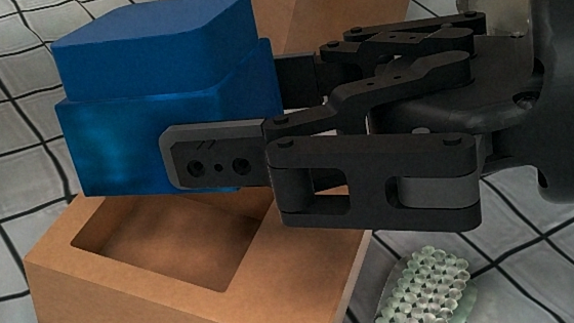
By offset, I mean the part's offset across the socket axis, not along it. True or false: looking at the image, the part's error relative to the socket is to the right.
True
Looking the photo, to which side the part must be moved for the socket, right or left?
Left
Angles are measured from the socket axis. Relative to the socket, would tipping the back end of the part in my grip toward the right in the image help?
Yes
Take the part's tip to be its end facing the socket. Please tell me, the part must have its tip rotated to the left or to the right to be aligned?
To the left.
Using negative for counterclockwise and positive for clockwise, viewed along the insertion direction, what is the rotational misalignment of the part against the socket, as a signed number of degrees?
-3.6°
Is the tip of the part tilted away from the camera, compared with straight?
No
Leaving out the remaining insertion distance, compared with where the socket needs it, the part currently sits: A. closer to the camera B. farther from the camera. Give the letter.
B
